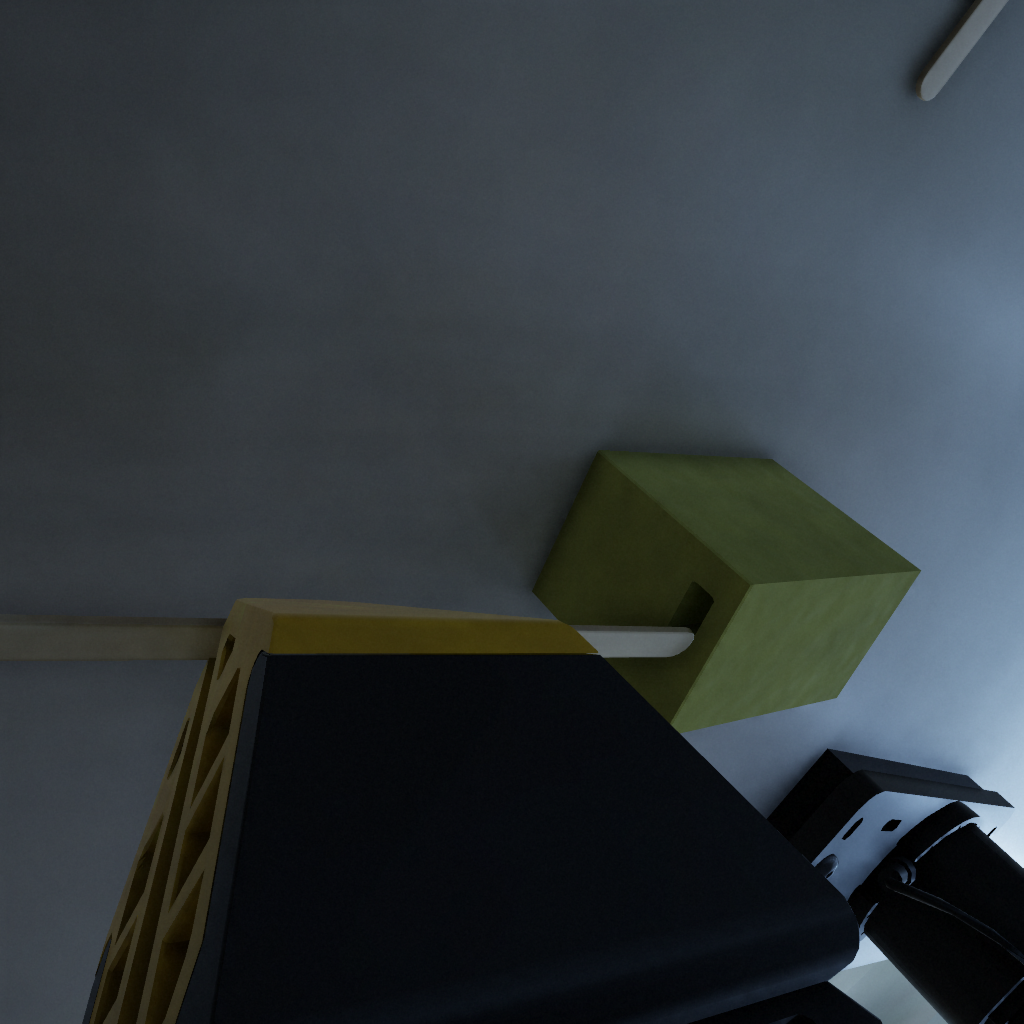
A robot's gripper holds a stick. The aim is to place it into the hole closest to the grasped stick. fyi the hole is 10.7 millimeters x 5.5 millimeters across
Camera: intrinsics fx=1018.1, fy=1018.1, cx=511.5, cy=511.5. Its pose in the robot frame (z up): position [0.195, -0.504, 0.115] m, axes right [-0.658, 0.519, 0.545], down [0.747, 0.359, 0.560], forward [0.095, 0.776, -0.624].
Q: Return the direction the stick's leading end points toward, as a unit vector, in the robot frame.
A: [-0.41, 0.91, 0.11]
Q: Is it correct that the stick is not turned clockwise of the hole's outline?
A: No
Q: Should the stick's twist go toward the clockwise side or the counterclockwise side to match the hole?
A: counterclockwise
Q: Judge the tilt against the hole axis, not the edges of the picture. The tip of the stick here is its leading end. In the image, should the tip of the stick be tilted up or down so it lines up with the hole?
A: up
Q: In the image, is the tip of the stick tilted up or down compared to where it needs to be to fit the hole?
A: down
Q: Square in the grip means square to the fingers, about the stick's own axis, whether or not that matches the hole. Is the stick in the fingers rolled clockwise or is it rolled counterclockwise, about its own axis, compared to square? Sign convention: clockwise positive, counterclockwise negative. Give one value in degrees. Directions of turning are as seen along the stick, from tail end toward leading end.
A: 0
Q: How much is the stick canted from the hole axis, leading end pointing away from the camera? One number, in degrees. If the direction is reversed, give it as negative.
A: -3
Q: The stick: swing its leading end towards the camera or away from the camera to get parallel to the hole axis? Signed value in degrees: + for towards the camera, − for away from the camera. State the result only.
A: -3
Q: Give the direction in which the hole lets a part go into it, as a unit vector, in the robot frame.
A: [-0.44, 0.90, 0.00]
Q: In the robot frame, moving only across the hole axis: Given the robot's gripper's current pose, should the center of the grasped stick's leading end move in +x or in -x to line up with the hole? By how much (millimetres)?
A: -x, 3 mm
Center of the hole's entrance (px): (689, 614)
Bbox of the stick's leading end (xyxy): [677, 628, 699, 656]
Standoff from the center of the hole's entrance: 1 mm
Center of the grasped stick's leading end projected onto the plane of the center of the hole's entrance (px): (693, 641)
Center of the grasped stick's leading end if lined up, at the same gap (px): (685, 615)
